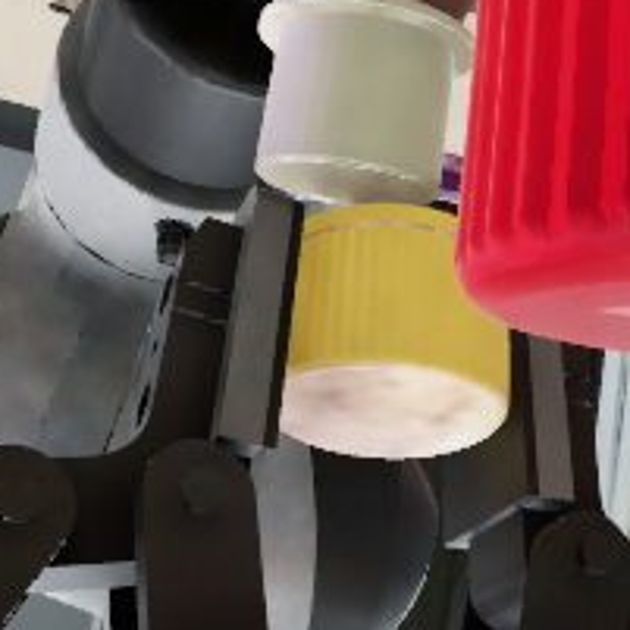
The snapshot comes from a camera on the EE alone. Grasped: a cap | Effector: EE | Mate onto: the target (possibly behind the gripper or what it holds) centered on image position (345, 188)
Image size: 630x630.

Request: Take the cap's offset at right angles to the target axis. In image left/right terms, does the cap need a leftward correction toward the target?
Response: Yes
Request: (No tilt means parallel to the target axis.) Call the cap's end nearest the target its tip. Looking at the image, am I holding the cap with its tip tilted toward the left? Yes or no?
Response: Yes
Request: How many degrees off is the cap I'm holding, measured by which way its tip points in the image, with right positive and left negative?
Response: -3°
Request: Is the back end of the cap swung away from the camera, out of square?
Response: No
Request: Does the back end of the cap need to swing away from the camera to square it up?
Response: Yes
